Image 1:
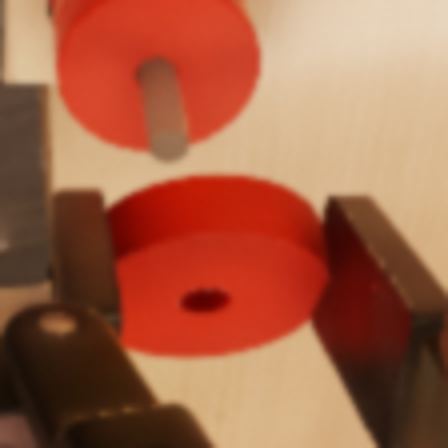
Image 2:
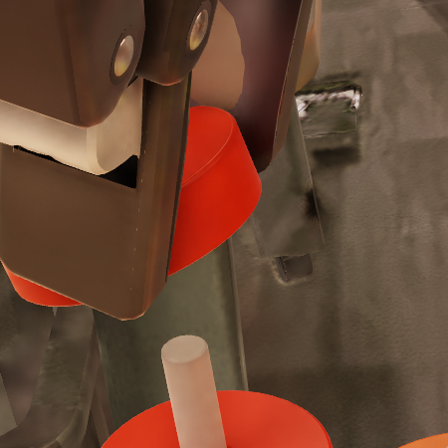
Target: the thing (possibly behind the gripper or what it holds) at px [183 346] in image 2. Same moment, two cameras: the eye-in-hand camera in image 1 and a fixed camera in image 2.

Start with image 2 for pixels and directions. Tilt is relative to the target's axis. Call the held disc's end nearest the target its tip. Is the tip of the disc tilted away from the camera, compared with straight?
No
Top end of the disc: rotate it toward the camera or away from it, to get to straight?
Toward
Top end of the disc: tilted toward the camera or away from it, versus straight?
Away
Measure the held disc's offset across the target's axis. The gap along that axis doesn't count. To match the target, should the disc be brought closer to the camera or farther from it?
Farther
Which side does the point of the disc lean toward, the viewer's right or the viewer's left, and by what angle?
The viewer's right, 12°
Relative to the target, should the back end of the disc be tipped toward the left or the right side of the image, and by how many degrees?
Toward the right side, 12 degrees
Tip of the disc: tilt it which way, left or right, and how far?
12° to the left
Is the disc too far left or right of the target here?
left
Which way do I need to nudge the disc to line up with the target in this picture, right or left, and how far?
Right, 3.4 mm
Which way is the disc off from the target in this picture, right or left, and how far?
Left, 3.4 mm
